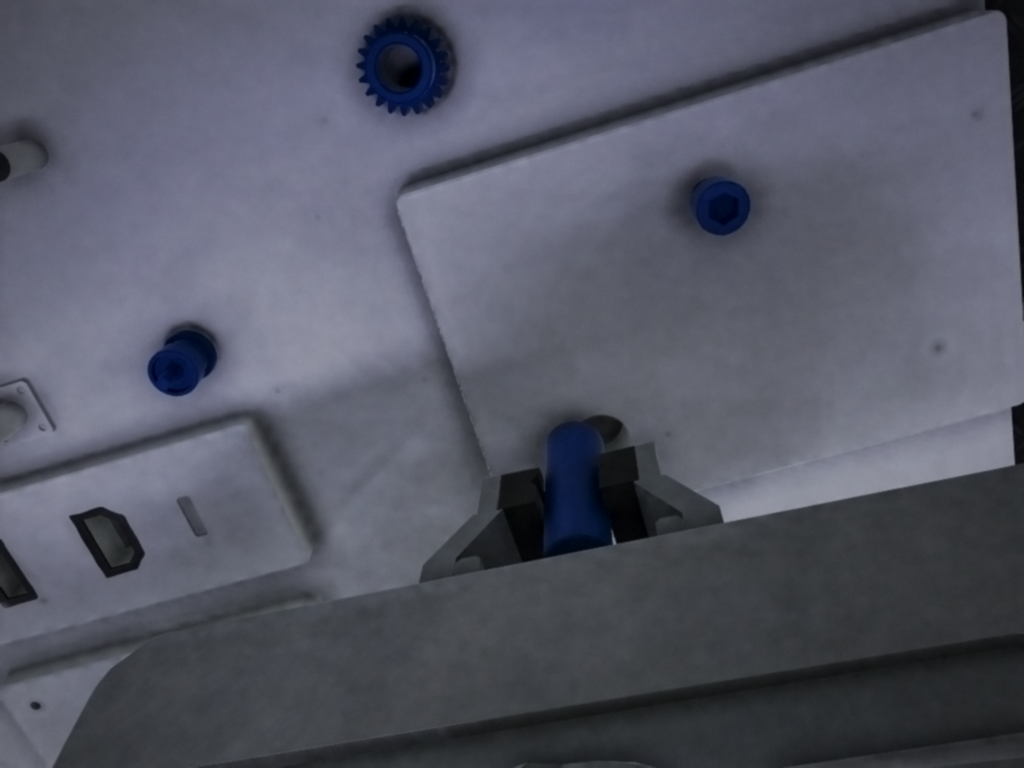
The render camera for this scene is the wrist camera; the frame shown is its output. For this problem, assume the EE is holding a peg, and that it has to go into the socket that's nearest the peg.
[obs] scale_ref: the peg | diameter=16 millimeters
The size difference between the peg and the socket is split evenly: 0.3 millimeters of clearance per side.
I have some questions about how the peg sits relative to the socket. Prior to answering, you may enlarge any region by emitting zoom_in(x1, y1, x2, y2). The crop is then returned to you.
zoom_in(440, 360, 680, 600)
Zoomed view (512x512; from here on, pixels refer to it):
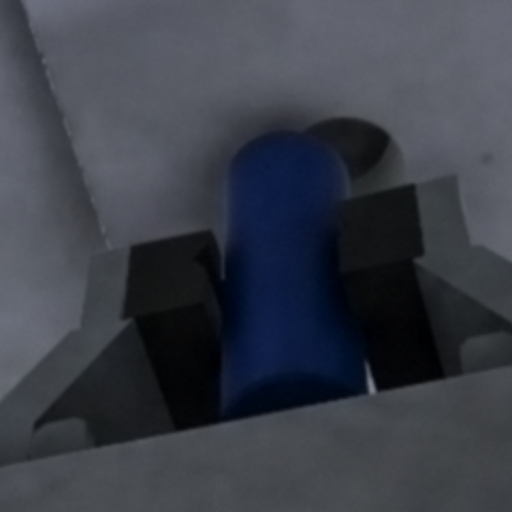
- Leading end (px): [286, 181]
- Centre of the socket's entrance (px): [341, 175]
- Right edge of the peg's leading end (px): [347, 171]
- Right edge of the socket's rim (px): [404, 162]
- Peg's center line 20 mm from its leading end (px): [290, 272]
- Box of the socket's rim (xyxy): [278, 118, 403, 230]
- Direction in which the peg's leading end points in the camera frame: [0.05, -0.48, 0.87]
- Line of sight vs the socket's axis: 28.0°
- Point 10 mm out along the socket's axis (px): [350, 211]
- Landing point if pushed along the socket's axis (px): [283, 164]
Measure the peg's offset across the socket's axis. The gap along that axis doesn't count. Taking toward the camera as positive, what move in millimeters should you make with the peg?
-3 mm
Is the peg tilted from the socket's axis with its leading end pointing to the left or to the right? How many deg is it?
4.7° right
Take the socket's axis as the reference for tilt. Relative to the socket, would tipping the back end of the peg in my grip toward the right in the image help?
Yes
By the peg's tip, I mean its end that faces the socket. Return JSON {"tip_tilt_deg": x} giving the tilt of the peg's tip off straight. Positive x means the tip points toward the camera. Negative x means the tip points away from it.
{"tip_tilt_deg": 4.8}
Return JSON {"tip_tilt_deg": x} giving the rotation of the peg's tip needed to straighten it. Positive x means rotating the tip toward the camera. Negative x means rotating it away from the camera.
{"tip_tilt_deg": -4.8}
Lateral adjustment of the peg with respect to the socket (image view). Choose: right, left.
Right
